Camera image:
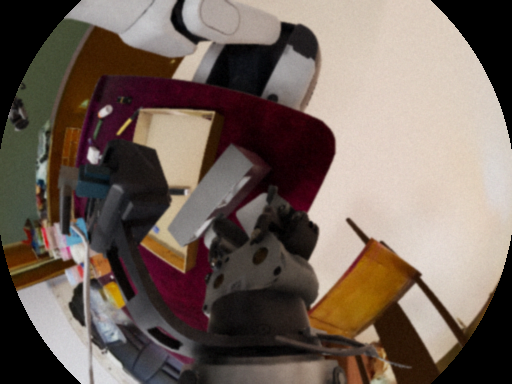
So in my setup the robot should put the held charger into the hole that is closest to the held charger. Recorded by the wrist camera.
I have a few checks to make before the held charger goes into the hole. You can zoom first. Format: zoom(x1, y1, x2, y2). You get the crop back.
zoom(180, 150, 280, 250)
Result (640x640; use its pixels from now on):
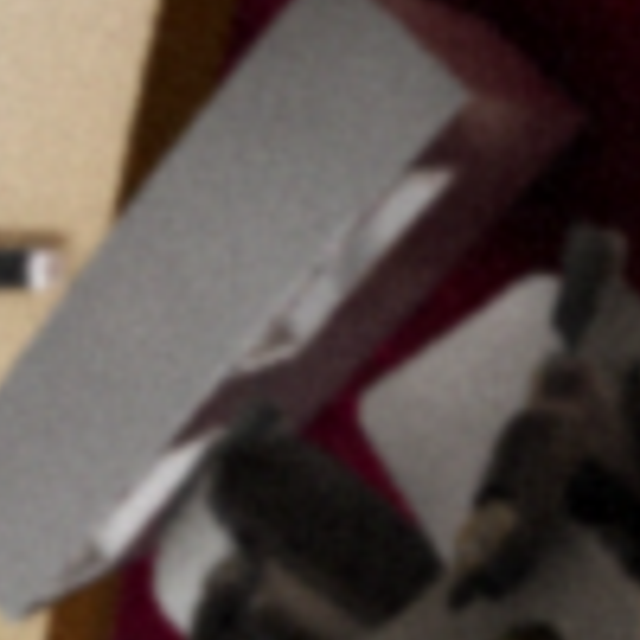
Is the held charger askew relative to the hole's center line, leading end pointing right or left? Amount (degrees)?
10 deg right
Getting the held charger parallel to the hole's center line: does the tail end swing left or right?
Right
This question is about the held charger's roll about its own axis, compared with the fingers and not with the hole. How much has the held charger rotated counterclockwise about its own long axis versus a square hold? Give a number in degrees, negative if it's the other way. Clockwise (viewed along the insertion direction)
-16
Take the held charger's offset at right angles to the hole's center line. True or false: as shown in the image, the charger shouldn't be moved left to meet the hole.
False
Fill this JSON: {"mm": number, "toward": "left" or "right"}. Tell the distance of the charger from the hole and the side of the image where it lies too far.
{"mm": 6.2, "toward": "right"}
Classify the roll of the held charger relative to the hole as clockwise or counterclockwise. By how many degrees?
16 deg clockwise
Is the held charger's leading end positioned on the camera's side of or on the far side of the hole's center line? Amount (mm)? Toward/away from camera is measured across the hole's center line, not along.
Hard to tell from this view: somewhere between 10.0 mm to the camera's side and 12.0 mm to the far side. A closer look or another angle would help.
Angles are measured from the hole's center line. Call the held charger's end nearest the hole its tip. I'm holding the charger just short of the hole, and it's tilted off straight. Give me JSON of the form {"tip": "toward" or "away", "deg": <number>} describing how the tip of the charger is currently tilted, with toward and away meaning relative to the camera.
{"tip": "away", "deg": 10}
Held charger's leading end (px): [461, 344]
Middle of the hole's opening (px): [345, 271]
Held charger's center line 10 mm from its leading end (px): [490, 389]
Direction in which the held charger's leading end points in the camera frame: [-0.53, -0.78, 0.33]
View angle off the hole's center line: 77 deg
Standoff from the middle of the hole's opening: 26.3 mm
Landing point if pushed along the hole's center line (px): [364, 244]
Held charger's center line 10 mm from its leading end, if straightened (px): [499, 383]
